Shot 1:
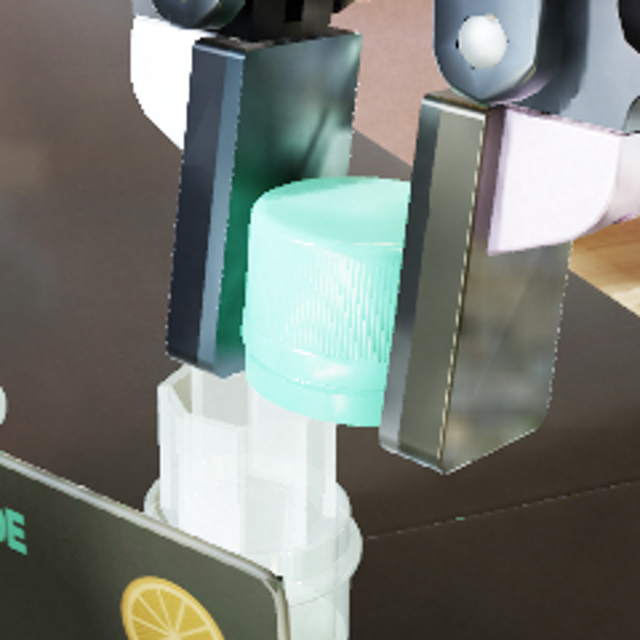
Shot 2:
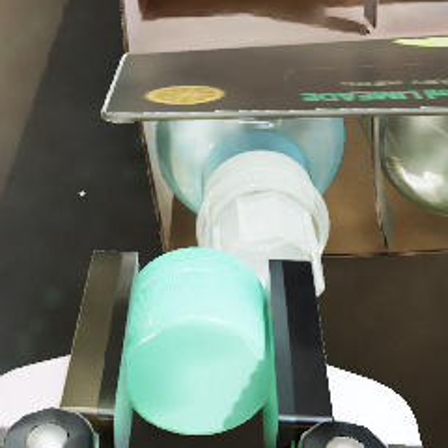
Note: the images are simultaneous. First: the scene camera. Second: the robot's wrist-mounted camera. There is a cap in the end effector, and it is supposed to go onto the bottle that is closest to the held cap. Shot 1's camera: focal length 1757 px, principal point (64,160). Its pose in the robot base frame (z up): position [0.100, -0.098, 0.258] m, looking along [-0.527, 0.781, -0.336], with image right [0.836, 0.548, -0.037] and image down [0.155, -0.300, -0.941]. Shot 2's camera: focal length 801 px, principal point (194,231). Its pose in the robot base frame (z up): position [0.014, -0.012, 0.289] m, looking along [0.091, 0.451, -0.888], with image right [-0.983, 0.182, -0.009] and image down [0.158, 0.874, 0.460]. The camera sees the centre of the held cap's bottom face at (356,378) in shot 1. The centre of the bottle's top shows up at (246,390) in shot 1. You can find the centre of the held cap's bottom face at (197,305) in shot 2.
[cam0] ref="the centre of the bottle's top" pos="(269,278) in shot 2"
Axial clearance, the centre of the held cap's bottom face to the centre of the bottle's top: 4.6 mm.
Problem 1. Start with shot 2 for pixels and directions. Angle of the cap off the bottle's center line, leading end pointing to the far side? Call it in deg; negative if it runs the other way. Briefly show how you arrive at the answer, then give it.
If it were straight, the cap would be seen about 33° from end-on
It's seen about 36° from end-on
Its back end leans 36 - 33 = 3° to the far side, so its leading end points to the near side
Answer: -3
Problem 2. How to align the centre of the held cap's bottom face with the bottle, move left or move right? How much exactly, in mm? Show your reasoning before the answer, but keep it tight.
Leading end at (197,305), bottle at (269,278)
Gap along the axis ≈ 4.6 mm
Pushed straight on, it lands at (197,292)
Its miss has a component of 73.0 px left
Scale that way ≈ 5.54 px/mm
Offset = 73.0 / 5.54 = 13.2 mm
Answer: 13.2 mm right
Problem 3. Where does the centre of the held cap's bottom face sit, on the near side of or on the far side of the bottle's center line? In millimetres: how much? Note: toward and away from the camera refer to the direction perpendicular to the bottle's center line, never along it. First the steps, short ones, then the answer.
Shot 2: leading end at (197,305), bottle at (269,278)
Shot 1: leading end at (356,378), bottle at (246,390)
Let g be the gap along the axis, d the offset away from shot 2's camera, and s the offset to the right in shot 2
s ≈ -13.2 mm
In shot 2 it looks 2.9 mm out along the axis: 0.52 g + 0.85 d + 0.08 s = 2.9
In shot 1 it looks 1.4 mm out along the axis: 0.89 g + 0.38 d + 0.25 s = 1.4
Solving: g = 4.5 mm, d = 1.9 mm
Answer: 1.9 mm to the far side
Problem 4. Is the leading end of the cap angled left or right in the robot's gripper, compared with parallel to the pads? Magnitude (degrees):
1 deg left
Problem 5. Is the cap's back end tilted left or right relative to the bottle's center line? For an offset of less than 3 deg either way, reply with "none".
none
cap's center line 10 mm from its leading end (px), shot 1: (362,293)
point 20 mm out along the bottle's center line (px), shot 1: (246,228)
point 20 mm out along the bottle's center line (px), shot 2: (279,343)
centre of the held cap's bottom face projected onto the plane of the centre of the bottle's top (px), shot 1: (355,415)
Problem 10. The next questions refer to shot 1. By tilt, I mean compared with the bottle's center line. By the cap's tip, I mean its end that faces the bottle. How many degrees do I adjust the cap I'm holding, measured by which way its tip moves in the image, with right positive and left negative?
2°
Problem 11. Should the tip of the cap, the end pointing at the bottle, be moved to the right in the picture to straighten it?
Yes
